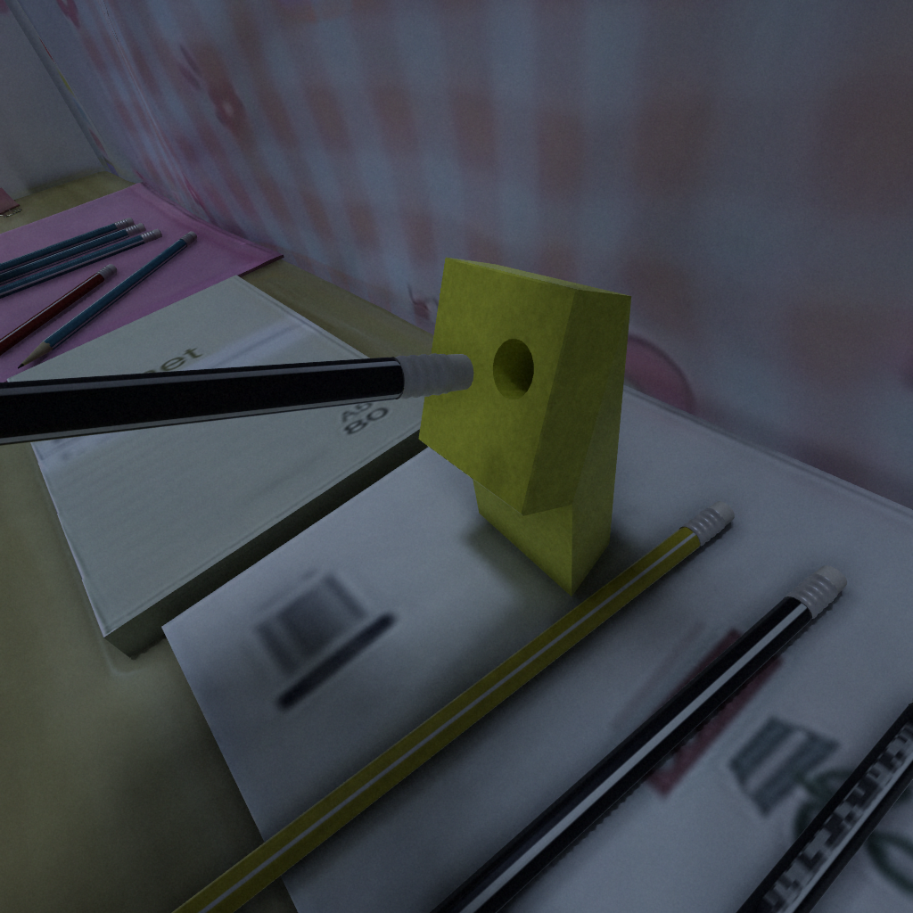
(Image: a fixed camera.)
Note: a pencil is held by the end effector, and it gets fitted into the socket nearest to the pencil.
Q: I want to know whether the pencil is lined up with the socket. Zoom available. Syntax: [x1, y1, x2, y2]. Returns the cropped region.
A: [300, 210, 590, 500]
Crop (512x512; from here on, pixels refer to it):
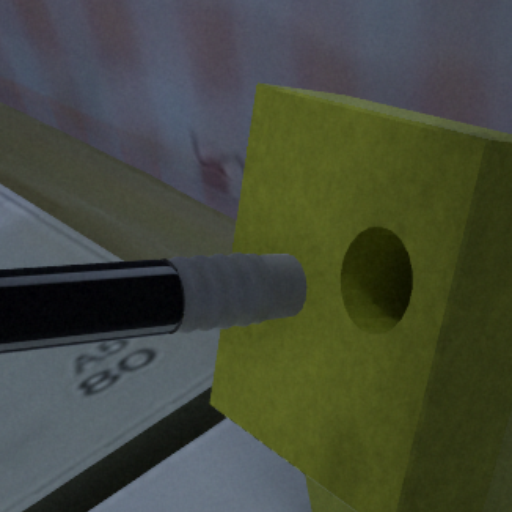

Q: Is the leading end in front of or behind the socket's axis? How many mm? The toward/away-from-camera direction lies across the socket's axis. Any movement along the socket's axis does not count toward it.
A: In front, 0.2 mm

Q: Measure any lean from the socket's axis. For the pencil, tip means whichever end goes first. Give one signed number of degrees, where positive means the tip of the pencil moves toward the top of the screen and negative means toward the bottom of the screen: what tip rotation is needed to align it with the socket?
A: -4

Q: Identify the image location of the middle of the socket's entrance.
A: (374, 280)

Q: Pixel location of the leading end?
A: (292, 285)

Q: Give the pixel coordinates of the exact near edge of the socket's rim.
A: (413, 280)

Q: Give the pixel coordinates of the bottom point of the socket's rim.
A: (374, 334)

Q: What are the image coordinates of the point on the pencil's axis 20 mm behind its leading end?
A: (121, 300)

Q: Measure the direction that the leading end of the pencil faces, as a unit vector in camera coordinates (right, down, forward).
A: [0.81, -0.16, 0.56]

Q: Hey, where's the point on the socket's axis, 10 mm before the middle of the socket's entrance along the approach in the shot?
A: (305, 281)

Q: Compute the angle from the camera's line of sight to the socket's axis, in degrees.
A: 47 deg

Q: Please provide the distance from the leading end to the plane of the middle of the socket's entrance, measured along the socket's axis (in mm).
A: 11.9 mm

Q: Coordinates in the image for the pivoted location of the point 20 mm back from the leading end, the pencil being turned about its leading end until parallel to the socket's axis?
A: (122, 287)

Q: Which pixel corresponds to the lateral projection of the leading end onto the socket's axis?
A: (291, 281)

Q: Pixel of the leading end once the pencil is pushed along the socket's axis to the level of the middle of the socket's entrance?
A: (376, 284)
